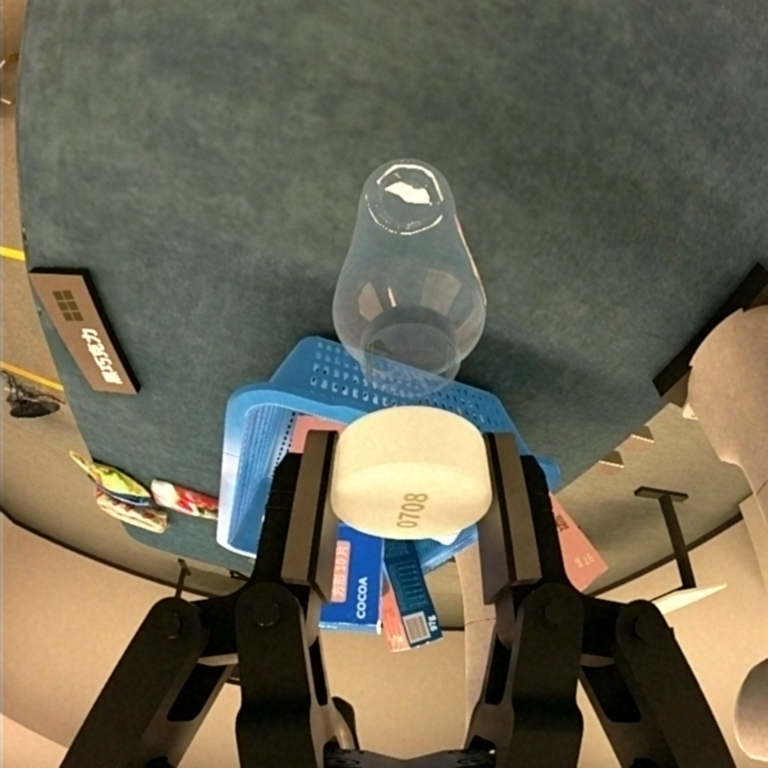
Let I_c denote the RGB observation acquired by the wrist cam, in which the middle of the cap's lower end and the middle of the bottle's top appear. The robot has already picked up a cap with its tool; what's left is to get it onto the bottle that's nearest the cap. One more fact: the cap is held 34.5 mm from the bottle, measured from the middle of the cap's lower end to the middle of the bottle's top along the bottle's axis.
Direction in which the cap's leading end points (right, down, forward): [0.03, -0.72, 0.69]
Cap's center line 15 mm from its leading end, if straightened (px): (410, 506)
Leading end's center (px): (410, 450)
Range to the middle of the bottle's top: 12.7 cm
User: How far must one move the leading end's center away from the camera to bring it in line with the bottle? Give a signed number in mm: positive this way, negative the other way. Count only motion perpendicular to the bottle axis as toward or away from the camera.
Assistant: 10.5
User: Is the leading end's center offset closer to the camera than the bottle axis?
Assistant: Yes
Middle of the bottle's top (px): (410, 379)
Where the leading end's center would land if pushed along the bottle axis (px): (409, 355)
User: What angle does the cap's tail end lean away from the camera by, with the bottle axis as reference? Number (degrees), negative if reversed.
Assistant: 0
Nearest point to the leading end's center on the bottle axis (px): (410, 472)
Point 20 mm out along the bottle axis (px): (410, 429)
